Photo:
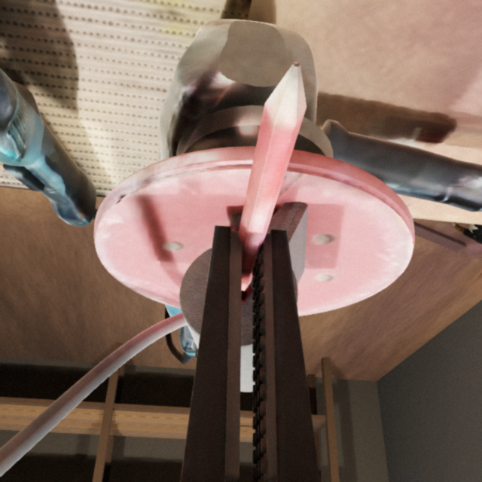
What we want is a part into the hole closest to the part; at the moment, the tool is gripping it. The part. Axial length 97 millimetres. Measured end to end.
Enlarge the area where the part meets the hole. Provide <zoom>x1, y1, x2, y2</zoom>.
<zoom>180, 200, 300, 320</zoom>
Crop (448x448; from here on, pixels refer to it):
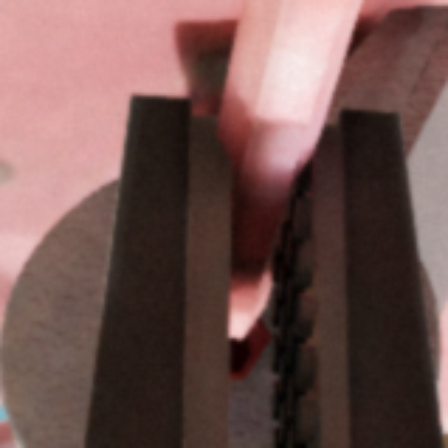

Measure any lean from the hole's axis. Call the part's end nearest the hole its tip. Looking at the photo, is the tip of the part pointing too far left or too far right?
It's pointing too far left.

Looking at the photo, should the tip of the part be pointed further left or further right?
It should be pointed further right.

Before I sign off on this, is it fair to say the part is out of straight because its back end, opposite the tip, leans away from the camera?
No

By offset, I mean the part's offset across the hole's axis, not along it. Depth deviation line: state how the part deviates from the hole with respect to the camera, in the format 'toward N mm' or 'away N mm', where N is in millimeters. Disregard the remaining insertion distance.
away 2 mm

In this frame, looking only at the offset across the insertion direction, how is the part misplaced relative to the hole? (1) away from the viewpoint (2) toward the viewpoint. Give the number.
1
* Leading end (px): [223, 303]
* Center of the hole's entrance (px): [217, 336]
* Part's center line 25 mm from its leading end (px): [253, 187]
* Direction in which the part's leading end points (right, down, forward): [-0.10, 0.43, 0.90]
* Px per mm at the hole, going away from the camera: 9.9
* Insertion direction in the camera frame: [0.08, 0.53, 0.84]
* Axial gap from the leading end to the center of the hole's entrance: 3 mm
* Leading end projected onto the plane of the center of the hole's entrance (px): [225, 316]
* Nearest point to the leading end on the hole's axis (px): [214, 323]
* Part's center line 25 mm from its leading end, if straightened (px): [197, 155]
